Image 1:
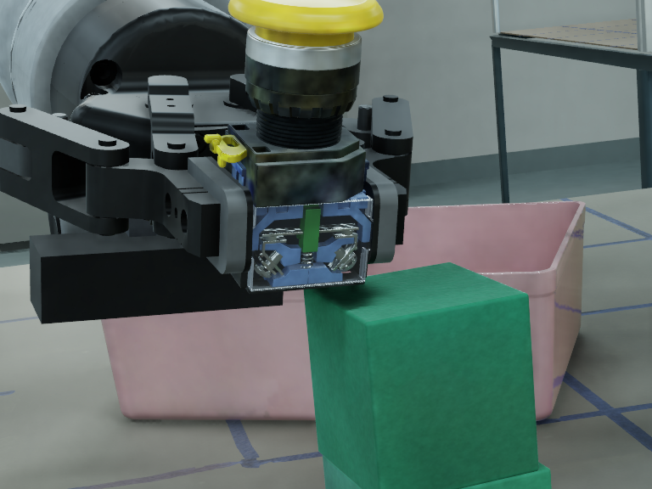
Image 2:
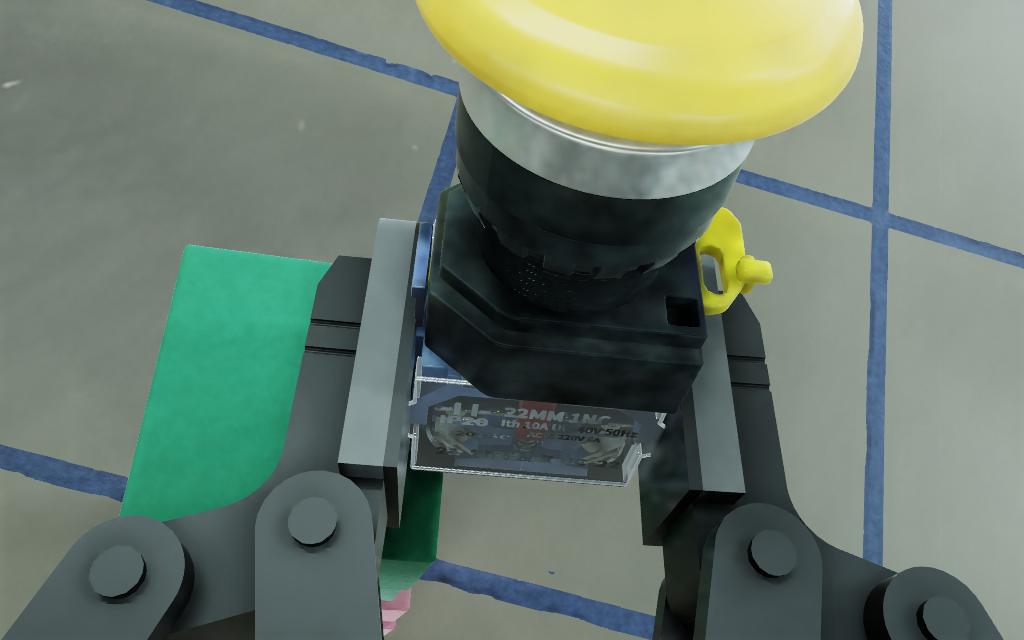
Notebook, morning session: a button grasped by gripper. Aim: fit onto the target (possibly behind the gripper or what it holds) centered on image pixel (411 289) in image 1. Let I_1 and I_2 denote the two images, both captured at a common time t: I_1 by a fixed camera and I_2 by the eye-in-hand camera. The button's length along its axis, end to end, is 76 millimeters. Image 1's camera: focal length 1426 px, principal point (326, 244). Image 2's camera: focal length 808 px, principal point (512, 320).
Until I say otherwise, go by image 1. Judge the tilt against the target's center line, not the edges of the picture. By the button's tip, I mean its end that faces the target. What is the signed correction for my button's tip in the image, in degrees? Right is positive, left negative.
9°

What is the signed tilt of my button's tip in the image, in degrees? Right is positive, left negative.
-9°

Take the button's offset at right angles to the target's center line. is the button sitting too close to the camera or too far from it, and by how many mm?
too close to the camera, 11 mm

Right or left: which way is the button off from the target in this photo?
It's off to the left.

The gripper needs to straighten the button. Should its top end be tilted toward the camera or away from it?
away
